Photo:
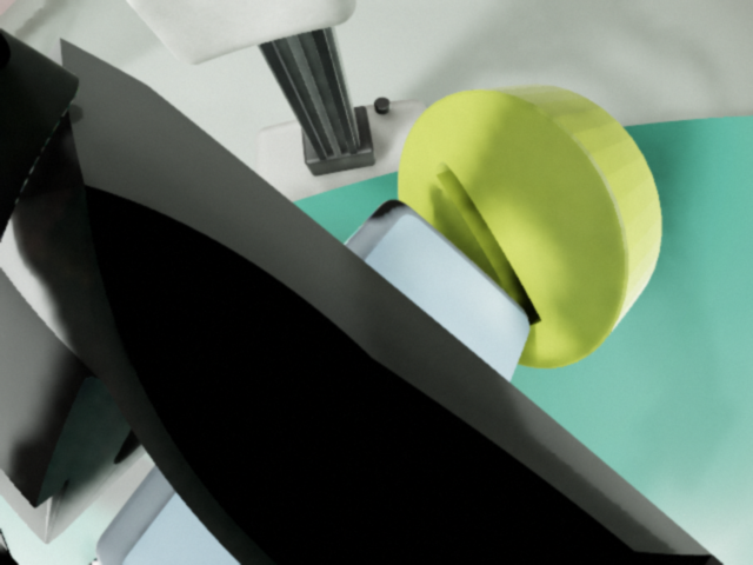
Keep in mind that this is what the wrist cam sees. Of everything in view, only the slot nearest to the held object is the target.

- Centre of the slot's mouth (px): [487, 242]
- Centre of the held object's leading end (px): [463, 259]
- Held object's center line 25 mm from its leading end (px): [437, 303]
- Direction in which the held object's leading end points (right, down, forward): [0.52, -0.67, 0.53]
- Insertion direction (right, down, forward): [0.82, -0.42, 0.40]
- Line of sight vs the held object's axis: 47°
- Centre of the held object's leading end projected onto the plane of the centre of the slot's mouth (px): [487, 246]
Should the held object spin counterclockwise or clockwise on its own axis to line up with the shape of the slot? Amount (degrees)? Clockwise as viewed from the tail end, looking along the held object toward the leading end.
Clockwise, 1°
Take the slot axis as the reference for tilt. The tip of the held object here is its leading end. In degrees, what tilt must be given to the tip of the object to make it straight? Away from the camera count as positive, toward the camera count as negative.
-10°
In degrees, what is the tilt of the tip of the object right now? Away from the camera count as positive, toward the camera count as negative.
+10°
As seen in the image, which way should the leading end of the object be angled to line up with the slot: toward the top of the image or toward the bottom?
bottom
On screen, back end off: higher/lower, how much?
Lower, 22°
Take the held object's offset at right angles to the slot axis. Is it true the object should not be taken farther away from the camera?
Yes
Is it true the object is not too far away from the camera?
No
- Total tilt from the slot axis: 24°
